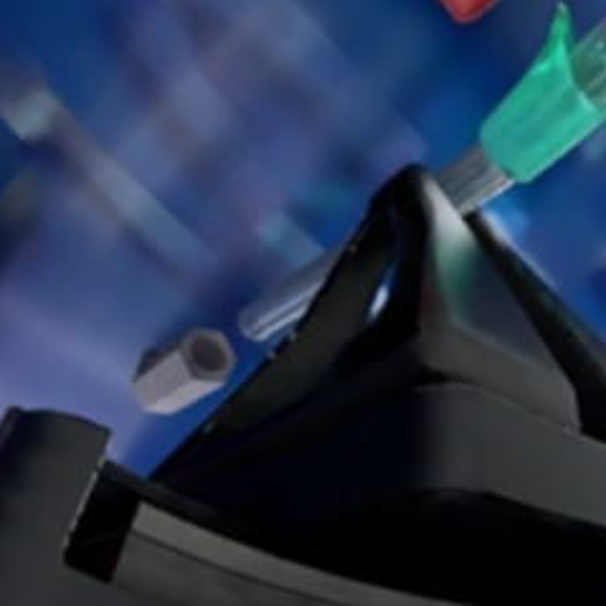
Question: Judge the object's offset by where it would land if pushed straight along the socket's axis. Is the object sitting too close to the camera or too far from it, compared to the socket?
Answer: Too far
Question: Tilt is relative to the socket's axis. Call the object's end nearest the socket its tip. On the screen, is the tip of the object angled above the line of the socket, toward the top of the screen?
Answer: Yes
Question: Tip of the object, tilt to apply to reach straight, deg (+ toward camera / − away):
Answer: 2°
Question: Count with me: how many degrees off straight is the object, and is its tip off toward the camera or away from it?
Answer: 2 degrees, away from the camera.
